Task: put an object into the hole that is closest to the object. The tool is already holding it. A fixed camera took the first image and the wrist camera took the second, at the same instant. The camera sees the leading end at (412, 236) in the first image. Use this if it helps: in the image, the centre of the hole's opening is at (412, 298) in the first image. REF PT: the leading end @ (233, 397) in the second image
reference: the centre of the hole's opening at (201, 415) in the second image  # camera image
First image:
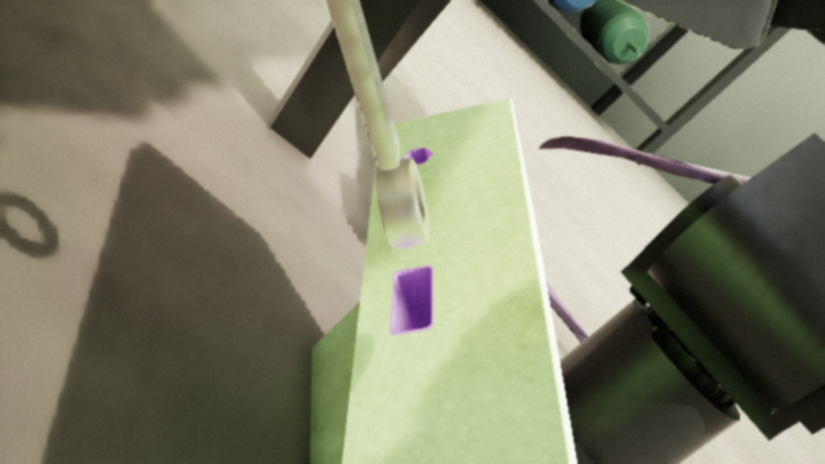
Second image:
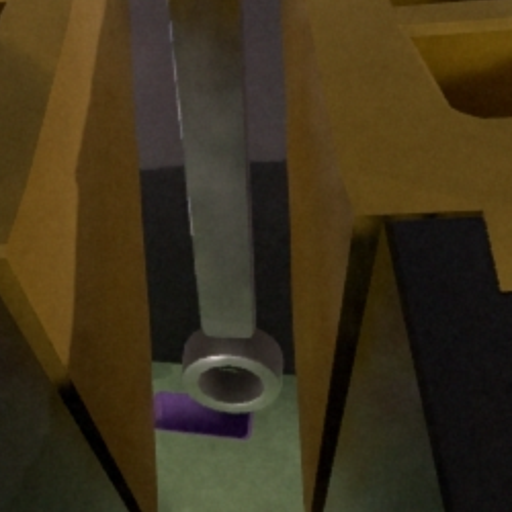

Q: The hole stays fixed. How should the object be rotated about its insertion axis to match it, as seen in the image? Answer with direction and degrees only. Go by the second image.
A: clockwise 2 degrees

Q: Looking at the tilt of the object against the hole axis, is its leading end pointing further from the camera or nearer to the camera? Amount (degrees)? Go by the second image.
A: 1 degree further

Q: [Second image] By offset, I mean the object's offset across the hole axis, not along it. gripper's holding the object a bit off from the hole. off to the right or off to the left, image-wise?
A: to the right

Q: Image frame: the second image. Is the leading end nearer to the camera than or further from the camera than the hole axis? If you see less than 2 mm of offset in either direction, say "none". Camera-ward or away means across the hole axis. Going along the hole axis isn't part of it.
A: Nearer

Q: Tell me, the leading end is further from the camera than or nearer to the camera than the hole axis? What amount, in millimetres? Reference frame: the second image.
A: 3.4 mm nearer
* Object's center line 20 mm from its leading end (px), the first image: (387, 151)
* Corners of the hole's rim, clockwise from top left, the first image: (394, 272), (431, 266), (431, 326), (391, 333)
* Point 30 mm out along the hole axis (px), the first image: (368, 173)
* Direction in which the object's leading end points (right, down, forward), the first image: [0.22, 0.75, 0.62]
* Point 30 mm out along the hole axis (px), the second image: (195, 305)
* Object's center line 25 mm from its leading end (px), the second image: (227, 301)
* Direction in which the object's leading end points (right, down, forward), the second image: [0.11, 0.72, 0.68]
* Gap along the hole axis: 10.2 mm
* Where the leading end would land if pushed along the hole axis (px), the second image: (234, 431)
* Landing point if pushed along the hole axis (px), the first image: (425, 275)

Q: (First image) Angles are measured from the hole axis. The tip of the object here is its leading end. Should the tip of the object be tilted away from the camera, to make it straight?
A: No

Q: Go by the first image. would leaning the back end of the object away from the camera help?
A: yes
